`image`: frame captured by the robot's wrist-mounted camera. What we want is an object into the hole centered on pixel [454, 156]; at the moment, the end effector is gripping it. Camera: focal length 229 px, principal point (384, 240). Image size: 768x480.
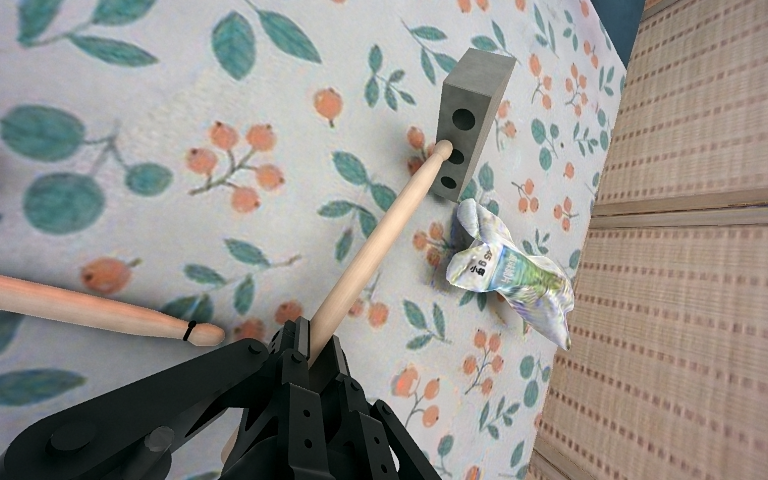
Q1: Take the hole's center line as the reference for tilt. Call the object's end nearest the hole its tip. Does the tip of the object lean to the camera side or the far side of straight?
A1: It leans to the camera side, by 1.9°.
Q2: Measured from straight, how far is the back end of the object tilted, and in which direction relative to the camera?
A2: 1.9°, away from the camera
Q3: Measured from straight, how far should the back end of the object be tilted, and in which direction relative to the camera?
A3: 1.9°, toward the camera
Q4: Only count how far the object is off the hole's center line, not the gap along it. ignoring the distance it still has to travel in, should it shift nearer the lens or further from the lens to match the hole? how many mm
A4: further from the lens, 8.8 mm
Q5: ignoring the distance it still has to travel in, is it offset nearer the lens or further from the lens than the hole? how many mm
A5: nearer the lens, 8.8 mm
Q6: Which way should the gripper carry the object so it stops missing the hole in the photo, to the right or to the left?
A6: It should carry it to the right.
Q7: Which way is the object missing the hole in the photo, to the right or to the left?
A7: It's missing it to the left.
